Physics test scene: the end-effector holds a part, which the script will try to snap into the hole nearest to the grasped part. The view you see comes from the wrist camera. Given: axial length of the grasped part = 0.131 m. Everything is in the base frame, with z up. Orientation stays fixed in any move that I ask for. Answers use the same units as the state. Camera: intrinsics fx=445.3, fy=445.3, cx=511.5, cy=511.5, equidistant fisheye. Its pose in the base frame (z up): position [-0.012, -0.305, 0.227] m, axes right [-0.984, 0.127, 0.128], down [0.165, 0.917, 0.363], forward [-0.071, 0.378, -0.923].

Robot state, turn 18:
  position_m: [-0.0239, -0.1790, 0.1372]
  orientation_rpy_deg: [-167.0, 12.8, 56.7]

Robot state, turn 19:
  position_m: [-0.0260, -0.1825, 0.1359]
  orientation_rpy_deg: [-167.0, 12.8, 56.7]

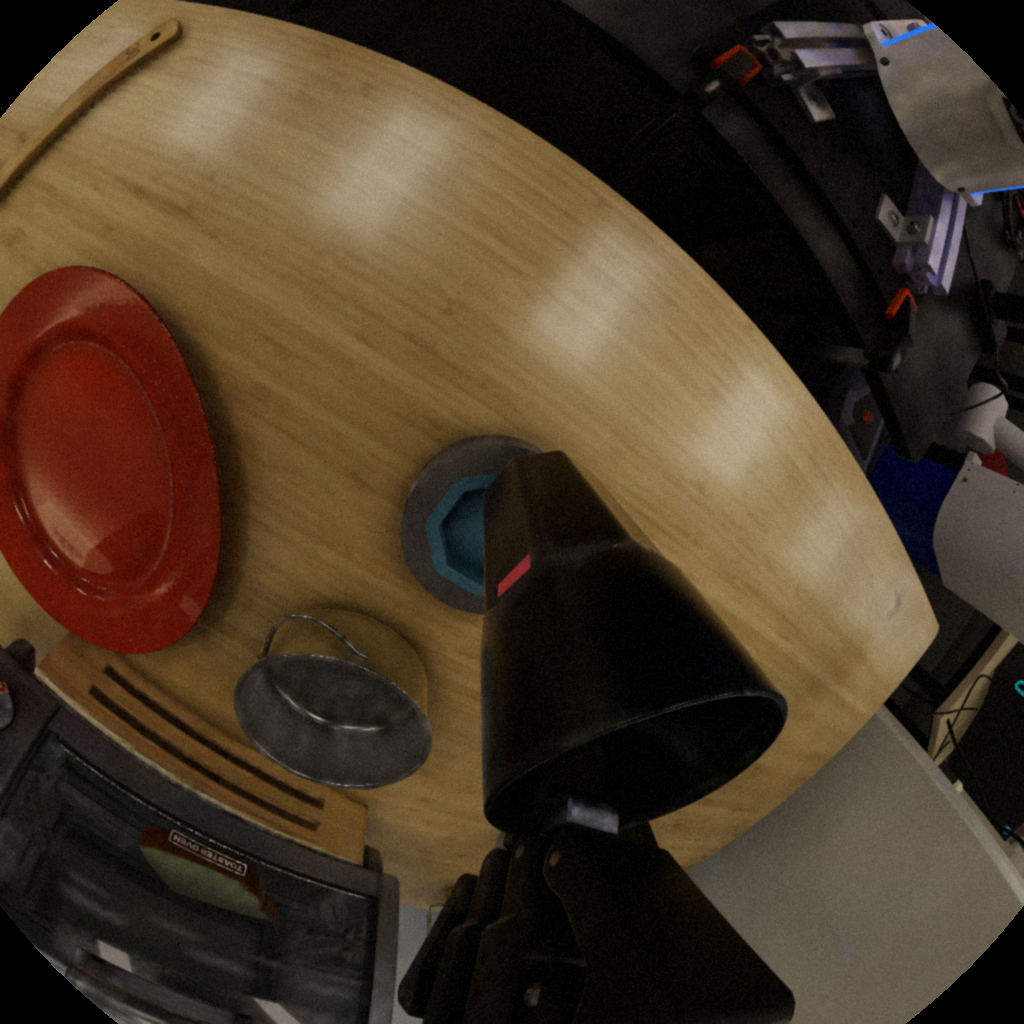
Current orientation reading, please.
[-167.0, 12.8, 56.7]

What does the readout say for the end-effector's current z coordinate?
0.1359
